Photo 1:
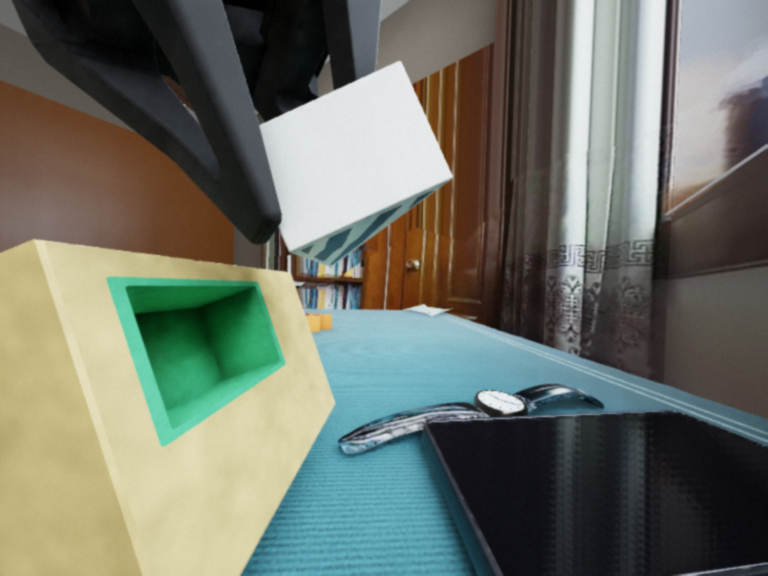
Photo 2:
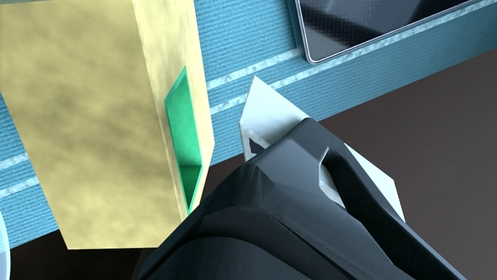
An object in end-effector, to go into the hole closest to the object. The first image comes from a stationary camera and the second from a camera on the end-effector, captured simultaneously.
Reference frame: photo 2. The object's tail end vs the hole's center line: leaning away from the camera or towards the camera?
Towards
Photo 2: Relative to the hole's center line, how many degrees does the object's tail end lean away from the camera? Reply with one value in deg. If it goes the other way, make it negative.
-6
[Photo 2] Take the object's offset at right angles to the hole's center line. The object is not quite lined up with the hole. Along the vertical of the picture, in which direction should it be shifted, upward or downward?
Upward
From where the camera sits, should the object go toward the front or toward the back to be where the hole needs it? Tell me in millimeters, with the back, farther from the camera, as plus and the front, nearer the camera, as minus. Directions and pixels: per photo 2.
+27.2 mm
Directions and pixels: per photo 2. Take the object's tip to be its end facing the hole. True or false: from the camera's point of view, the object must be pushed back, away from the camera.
True
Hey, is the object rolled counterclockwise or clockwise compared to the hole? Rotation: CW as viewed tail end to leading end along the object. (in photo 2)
Counterclockwise
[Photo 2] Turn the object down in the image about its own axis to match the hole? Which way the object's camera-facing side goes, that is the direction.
No
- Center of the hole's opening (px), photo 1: [227, 335]
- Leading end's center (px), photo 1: [296, 219]
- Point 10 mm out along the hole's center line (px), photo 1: [258, 324]
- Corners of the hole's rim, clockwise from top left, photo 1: [124, 285], [255, 286], [281, 361], [172, 430]
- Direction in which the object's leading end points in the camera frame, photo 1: [-0.91, 0.41, 0.01]
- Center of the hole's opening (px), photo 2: [187, 140]
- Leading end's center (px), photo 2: [257, 159]
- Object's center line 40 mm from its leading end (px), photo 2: [402, 152]
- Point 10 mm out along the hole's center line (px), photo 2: [214, 139]
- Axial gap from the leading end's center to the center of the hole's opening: 27.3 mm
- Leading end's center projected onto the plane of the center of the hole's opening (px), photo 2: [165, 163]
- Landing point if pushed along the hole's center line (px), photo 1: [217, 249]
